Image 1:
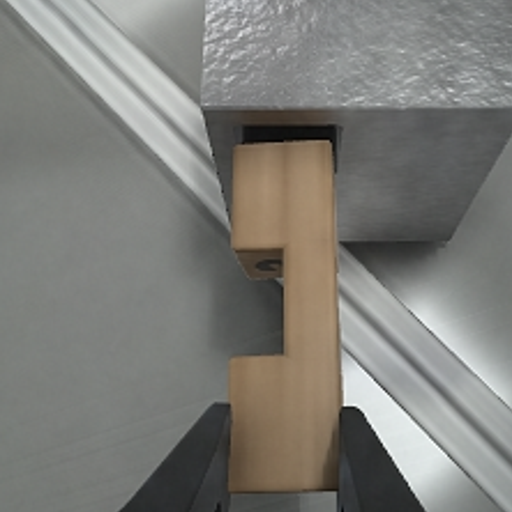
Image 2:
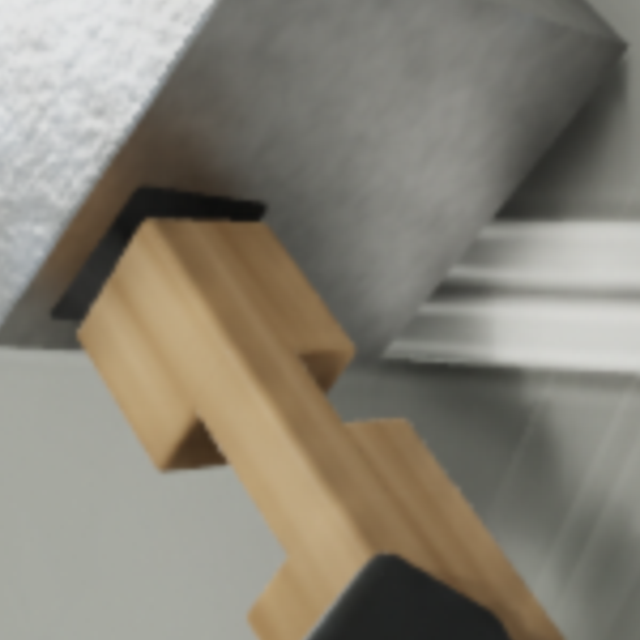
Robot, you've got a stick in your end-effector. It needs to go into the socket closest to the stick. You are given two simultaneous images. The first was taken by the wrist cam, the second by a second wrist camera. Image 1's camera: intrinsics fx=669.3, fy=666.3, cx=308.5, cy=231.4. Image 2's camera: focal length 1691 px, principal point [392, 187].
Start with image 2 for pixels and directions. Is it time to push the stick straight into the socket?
No. Turn the stick 5° clockwise, as seen from its tail end. Then push it straight in.
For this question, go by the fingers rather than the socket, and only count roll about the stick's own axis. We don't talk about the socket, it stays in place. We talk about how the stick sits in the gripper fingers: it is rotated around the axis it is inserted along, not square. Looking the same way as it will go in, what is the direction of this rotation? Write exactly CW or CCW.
CCW
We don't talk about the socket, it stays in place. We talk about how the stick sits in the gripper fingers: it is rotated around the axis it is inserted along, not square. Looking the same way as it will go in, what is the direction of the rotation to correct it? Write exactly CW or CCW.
CW
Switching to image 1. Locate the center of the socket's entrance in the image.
[288, 151]
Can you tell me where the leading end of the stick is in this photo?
[286, 162]
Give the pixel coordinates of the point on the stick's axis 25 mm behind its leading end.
[288, 281]
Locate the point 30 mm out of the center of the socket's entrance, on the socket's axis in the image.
[288, 294]
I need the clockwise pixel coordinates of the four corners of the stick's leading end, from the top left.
[232, 142], [331, 137], [335, 180], [248, 184]
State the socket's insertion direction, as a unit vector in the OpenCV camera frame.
[-0.01, -0.93, 0.37]
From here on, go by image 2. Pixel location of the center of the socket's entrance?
[161, 260]
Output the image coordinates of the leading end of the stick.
[170, 275]
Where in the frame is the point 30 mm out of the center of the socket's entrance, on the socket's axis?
[284, 454]
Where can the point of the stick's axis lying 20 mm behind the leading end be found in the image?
[253, 401]
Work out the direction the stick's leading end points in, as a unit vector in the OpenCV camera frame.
[-0.52, -0.66, 0.53]
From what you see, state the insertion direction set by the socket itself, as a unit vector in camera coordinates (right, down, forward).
[-0.51, -0.67, 0.54]
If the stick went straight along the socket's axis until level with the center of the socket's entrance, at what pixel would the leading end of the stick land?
[162, 262]
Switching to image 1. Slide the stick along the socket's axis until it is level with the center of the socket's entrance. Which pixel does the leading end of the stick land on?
[286, 152]
